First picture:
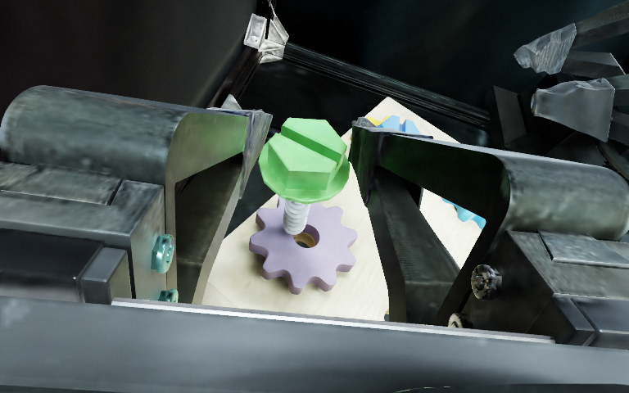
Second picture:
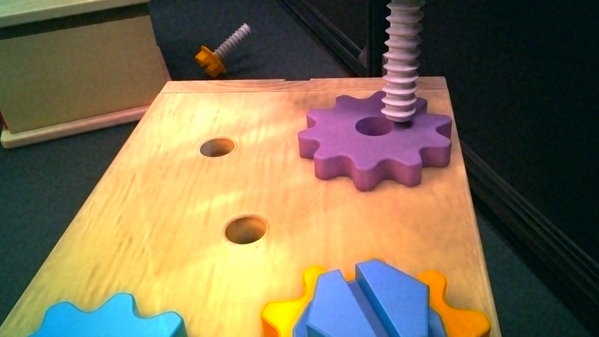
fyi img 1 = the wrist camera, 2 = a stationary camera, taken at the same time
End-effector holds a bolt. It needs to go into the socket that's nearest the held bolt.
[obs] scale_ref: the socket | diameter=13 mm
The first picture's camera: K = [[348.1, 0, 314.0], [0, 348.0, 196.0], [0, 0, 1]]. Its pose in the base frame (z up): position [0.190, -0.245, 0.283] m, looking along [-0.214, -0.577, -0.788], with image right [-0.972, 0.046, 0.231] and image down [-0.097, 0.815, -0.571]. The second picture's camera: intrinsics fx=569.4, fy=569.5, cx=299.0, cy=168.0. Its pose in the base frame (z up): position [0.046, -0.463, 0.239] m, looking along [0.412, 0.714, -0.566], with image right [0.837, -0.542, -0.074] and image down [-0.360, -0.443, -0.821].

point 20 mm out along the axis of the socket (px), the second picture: (374, 73)
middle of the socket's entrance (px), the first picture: (306, 235)
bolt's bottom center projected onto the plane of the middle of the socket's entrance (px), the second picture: (396, 123)
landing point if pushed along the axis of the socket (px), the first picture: (292, 228)
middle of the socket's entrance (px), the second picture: (374, 125)
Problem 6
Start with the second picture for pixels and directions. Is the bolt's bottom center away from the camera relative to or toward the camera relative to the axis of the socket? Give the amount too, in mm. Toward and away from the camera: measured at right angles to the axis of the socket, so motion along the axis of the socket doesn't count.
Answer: away, 1.7 mm
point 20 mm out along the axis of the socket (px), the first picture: (316, 214)
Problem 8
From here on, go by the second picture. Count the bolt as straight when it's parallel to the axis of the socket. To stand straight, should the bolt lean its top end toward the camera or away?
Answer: toward
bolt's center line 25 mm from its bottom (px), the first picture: (298, 198)
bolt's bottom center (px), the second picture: (396, 116)
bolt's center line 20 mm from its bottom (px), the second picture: (400, 60)
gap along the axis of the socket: 2.9 mm
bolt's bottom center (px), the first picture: (293, 225)
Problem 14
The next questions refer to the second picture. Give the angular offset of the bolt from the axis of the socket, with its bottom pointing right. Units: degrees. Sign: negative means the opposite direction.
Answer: -2.4
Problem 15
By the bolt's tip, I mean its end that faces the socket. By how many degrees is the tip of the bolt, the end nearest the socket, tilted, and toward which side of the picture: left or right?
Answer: 2.4° to the left
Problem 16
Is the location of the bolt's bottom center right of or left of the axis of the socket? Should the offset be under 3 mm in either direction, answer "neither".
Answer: right
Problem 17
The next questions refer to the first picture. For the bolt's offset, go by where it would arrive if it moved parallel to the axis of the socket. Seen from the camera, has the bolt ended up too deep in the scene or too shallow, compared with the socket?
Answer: Too deep
